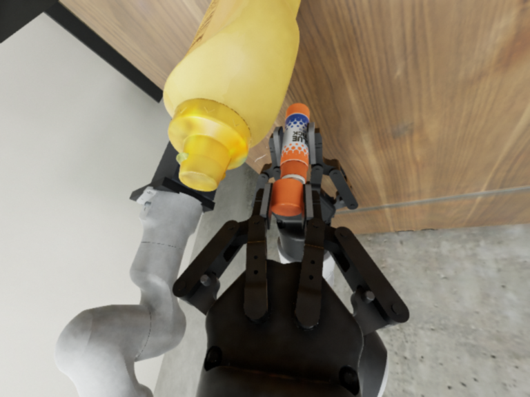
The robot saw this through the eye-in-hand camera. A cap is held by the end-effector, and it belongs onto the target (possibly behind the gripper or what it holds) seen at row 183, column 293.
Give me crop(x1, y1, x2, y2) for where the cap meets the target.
crop(240, 140, 340, 240)
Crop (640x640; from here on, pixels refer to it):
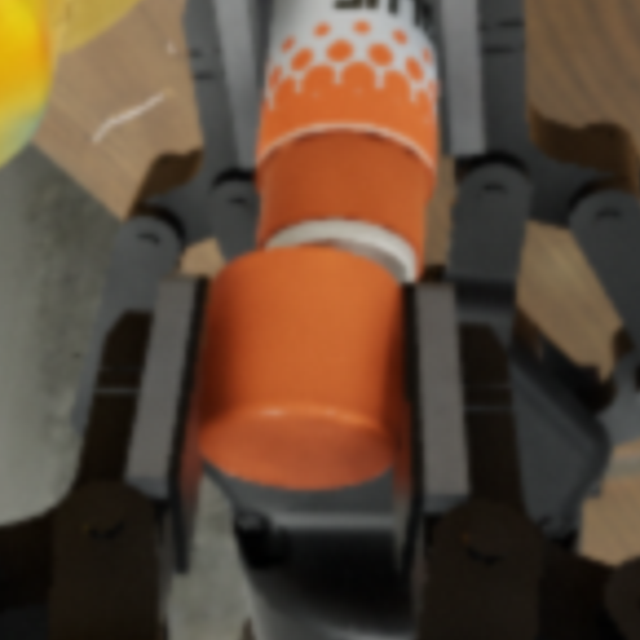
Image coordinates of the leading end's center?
(305, 296)
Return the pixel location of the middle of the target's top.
(338, 277)
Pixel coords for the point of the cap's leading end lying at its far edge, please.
(303, 341)
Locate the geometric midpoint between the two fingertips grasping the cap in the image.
(301, 355)
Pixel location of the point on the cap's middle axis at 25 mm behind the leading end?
(296, 458)
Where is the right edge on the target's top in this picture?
(416, 281)
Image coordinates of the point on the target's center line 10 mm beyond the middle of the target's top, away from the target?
(335, 337)
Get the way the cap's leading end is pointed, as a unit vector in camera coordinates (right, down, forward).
[0.10, -0.89, 0.43]
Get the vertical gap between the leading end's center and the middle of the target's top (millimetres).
6.2 mm
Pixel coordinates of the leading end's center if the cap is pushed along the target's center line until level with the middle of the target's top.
(307, 259)
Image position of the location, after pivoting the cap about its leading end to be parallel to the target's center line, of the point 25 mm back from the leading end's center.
(294, 457)
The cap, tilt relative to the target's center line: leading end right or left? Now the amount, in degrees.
Left, 1°
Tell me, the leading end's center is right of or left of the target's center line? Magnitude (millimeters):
Left, 4.6 mm
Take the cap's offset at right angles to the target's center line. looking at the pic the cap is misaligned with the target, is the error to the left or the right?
to the left
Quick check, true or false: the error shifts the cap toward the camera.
True
